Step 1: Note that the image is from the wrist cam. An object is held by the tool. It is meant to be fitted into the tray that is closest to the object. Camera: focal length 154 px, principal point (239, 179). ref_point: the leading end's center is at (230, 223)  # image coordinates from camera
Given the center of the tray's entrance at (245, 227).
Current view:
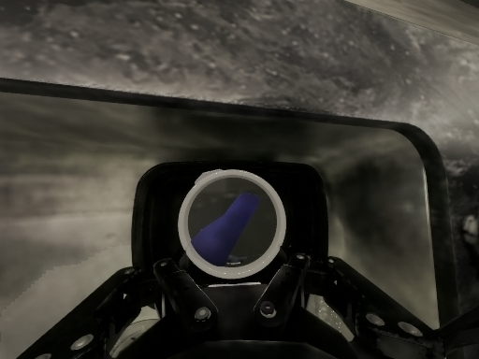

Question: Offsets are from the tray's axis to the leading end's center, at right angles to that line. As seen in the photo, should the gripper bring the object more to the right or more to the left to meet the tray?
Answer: It should bring it more to the right.
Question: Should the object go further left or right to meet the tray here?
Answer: right
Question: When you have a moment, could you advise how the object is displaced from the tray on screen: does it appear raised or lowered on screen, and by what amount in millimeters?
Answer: Raised, 13 mm
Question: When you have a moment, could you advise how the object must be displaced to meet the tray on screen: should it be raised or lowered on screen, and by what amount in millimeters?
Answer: Lowered, 13 mm
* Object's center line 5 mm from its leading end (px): (230, 224)
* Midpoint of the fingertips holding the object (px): (232, 245)
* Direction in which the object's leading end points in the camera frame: [-0.04, 0.05, 1.00]
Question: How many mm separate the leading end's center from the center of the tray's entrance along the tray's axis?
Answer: Hard to tell at this size: probably 30 to 50 mm. A closer look would settle it.
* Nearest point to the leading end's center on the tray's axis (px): (254, 236)
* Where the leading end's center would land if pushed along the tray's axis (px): (225, 217)
